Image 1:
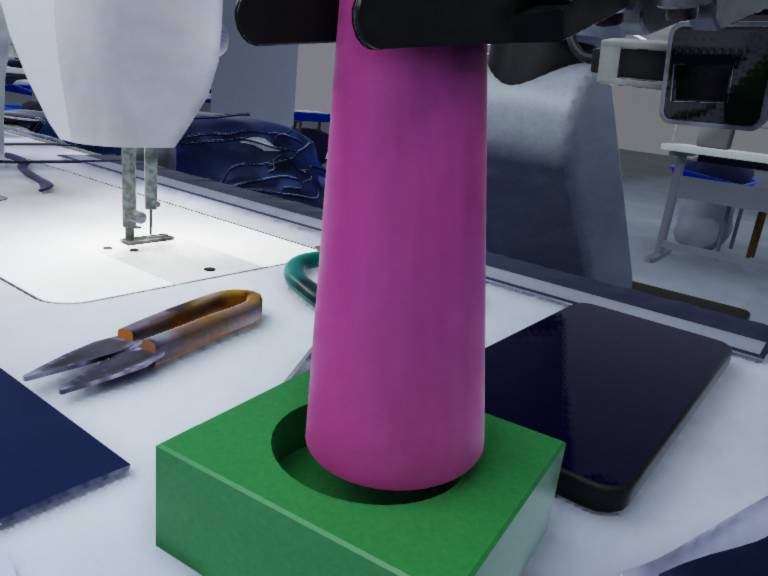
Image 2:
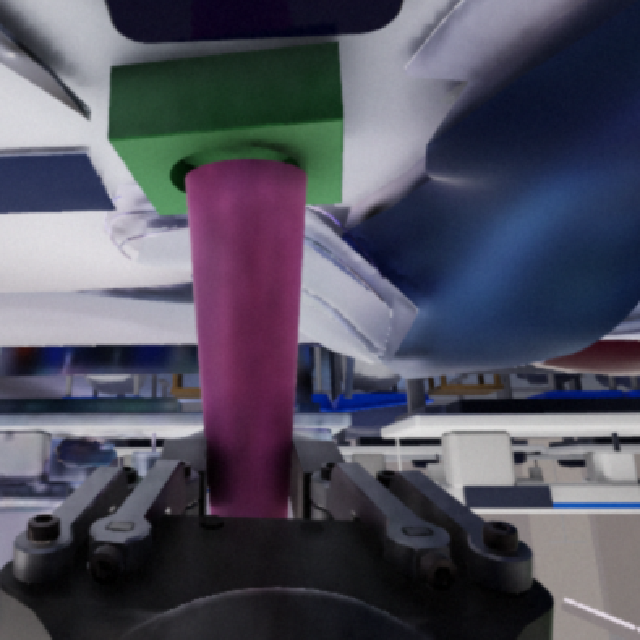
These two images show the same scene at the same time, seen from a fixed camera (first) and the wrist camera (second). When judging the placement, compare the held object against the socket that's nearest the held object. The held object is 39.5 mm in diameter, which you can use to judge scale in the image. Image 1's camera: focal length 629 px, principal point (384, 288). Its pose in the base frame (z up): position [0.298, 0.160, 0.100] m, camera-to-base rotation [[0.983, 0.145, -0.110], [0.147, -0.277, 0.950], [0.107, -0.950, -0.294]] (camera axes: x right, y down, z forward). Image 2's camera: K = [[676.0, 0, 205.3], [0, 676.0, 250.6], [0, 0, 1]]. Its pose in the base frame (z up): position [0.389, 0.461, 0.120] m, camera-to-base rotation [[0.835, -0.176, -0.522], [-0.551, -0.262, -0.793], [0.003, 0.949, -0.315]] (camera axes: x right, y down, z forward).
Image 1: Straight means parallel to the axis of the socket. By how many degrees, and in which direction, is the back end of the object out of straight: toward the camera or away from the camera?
4°, toward the camera
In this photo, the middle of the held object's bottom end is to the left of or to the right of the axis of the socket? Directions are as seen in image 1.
right
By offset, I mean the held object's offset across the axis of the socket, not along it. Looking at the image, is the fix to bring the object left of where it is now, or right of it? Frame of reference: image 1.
The fix is to bring it left.
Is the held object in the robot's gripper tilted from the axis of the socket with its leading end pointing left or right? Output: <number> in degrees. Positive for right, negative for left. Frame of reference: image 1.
+4
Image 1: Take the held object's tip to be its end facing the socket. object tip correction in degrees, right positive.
-4
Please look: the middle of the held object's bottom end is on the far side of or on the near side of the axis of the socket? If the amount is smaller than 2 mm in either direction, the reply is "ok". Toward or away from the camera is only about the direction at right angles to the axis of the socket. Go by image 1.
ok
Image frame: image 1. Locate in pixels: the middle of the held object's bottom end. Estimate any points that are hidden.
(394, 431)
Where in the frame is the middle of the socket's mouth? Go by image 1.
(370, 442)
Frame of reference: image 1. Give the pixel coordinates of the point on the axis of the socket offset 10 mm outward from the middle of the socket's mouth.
(375, 402)
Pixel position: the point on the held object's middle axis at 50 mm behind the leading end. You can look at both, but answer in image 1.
(404, 213)
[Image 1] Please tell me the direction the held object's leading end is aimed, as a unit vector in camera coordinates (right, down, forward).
[-0.03, 0.93, 0.36]
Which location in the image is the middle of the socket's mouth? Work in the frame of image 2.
(235, 176)
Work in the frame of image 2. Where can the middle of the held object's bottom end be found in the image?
(245, 179)
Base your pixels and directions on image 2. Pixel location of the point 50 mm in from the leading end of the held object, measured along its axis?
(246, 333)
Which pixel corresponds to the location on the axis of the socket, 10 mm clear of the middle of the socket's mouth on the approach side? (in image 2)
(235, 204)
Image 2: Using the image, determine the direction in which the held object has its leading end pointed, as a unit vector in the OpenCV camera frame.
[0.01, -0.98, 0.22]
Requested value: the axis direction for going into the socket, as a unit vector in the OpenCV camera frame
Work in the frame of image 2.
[0.00, -0.95, 0.32]
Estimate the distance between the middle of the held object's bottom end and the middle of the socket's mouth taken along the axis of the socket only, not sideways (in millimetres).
2.8 mm
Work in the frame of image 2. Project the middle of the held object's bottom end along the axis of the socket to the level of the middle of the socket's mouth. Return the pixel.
(245, 171)
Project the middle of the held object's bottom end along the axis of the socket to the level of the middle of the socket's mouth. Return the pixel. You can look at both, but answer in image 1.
(393, 443)
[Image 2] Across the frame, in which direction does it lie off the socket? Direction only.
right
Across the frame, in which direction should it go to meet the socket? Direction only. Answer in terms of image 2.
left
